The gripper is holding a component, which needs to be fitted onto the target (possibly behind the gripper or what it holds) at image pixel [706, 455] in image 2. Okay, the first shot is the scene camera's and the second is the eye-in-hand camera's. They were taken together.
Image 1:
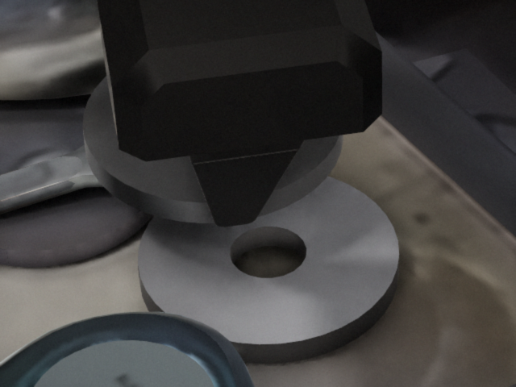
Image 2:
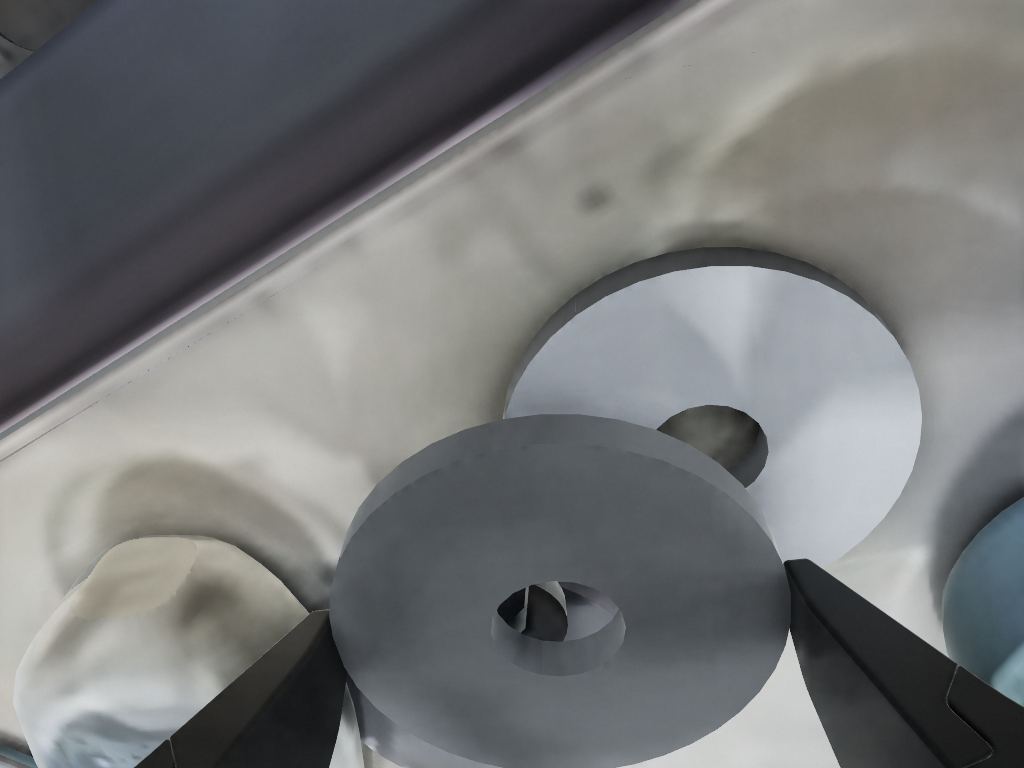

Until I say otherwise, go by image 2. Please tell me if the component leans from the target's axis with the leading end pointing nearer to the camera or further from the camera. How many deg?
0.5° further
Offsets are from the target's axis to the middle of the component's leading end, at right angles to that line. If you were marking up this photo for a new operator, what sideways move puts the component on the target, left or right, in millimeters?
Right, 28.7 mm
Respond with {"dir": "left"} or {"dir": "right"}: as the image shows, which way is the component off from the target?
{"dir": "left"}
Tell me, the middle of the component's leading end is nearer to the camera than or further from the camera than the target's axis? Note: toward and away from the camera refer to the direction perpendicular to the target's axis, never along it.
Further
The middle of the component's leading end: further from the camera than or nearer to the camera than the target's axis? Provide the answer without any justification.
Further
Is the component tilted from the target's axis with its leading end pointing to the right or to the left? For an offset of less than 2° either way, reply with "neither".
neither
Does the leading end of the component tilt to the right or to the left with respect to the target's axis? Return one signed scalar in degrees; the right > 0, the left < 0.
-0.7
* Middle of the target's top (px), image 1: (268, 251)
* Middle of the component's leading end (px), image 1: (213, 136)
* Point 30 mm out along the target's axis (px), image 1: (264, 171)
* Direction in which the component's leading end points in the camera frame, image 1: [0.03, 0.75, 0.66]
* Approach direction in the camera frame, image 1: [0.04, 0.76, 0.65]
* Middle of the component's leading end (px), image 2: (557, 596)
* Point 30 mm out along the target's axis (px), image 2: (737, 574)
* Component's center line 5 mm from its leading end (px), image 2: (557, 618)
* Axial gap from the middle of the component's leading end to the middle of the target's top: 21.0 mm
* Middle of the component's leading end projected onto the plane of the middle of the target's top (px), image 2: (556, 515)
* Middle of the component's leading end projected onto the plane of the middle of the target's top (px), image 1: (217, 192)
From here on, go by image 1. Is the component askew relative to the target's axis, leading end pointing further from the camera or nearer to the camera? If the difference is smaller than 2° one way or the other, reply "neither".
neither
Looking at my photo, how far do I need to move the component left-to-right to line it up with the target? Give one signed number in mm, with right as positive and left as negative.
+13.5 mm
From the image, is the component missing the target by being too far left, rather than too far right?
Yes
